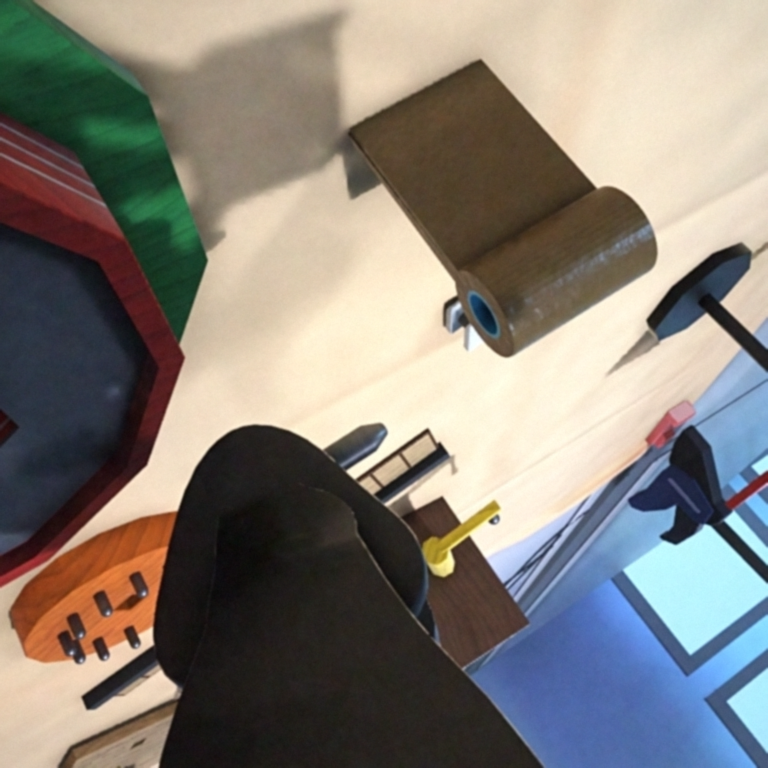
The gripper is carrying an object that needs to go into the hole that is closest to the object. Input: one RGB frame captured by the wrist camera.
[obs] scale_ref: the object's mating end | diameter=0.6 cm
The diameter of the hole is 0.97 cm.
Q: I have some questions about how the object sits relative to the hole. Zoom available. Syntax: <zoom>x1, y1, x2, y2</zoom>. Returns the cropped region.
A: <zoom>250, 210, 660, 620</zoom>
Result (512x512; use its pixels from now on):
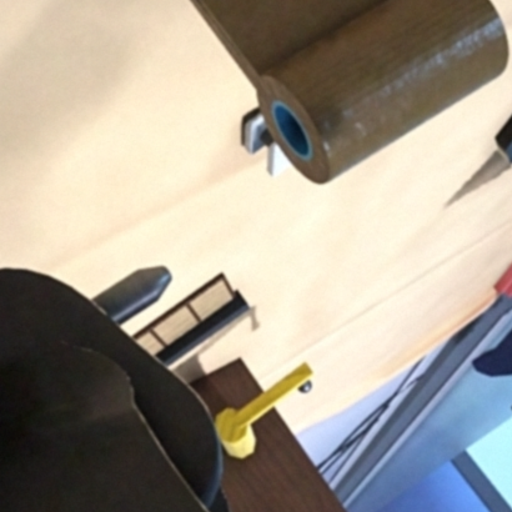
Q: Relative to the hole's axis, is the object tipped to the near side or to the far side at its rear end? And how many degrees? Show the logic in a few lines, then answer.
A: Leading end at x=168, y=271
10 mm back along its center line: x=115, y=305
If it were straight, that would be at x=114, y=305
The difference has a component of 0.1 px to the near side
At about 0.59 px/mm, that's 0.1 / 0.59 = 0.2 mm
Its rear end leans asin(0.2 / 10) = 1° that way, so its leading end points to the far side
=> Near side, 1°
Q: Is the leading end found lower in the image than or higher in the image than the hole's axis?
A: Lower
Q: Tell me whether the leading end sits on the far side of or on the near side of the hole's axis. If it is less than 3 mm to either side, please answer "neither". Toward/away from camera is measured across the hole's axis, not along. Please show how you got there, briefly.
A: Leading end at x=168, y=271, hole at x=291, y=130
Gap along the axis ≈ 31.5 mm
Pushed straight in, it lands at x=330, y=171
Its miss has a component of 12.0 px to the near side
Scale that way ≈ 2.06 px/mm
Offset = 12.0 / 2.06 = 5.8 mm
=> Near side
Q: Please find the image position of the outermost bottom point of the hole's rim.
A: x=306, y=155
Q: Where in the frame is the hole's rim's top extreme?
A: x=276, y=106
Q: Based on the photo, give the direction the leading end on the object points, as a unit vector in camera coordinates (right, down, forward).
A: [0.83, -0.52, 0.21]
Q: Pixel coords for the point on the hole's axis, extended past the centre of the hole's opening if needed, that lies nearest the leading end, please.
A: x=134, y=225
